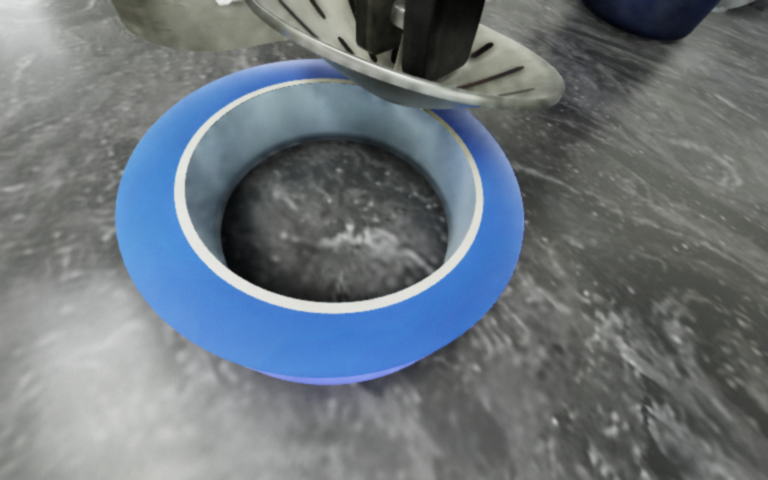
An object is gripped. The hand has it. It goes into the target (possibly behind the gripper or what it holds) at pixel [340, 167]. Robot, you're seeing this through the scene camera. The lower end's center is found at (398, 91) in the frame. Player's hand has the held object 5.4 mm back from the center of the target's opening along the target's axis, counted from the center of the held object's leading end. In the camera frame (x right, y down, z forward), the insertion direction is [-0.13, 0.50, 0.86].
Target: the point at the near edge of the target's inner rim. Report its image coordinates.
(316, 303)
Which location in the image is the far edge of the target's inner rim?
(355, 84)
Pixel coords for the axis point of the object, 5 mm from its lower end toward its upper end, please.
(402, 74)
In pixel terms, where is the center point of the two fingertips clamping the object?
(411, 54)
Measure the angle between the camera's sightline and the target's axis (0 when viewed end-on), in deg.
44 degrees
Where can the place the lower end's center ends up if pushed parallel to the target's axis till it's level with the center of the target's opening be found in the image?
(395, 107)
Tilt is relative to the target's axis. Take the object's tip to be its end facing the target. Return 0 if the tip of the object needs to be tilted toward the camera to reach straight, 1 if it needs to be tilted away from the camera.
1
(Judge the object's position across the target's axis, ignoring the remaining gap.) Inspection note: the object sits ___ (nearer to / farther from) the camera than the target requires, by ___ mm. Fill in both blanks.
Farther from, 29.6 mm
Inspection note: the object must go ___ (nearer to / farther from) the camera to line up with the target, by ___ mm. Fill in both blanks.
Nearer to, 29.6 mm
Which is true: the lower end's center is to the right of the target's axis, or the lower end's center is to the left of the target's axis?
right
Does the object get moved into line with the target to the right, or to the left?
left
